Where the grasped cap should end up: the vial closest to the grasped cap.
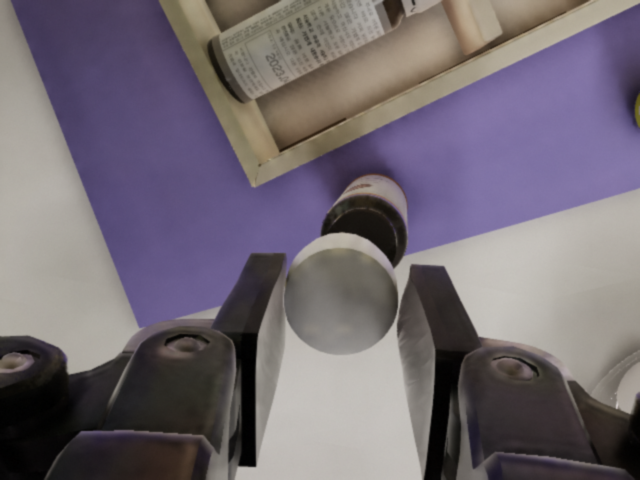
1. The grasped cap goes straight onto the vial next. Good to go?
Not yet. Tilt the grasped cap's back end 5 deg left, pivoting on its leading end. Shift the grasped cap 0.002 m right and 0.001 m up in the image. Then push it straight on.
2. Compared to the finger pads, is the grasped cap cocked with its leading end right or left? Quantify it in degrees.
Right, 1 deg
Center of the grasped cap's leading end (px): (341, 280)
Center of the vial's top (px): (360, 246)
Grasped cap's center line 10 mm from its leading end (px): (340, 296)
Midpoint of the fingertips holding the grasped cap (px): (340, 303)
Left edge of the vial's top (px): (325, 245)
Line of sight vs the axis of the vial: 14 deg
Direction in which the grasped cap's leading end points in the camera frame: [0.06, -0.23, 0.97]
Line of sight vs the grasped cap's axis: 18 deg
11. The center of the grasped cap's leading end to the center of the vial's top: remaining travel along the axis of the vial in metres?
Can't tell exactly when looking along the axis: probably 0.022 to 0.038 m. A look from the side would settle it.
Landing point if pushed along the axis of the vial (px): (353, 249)
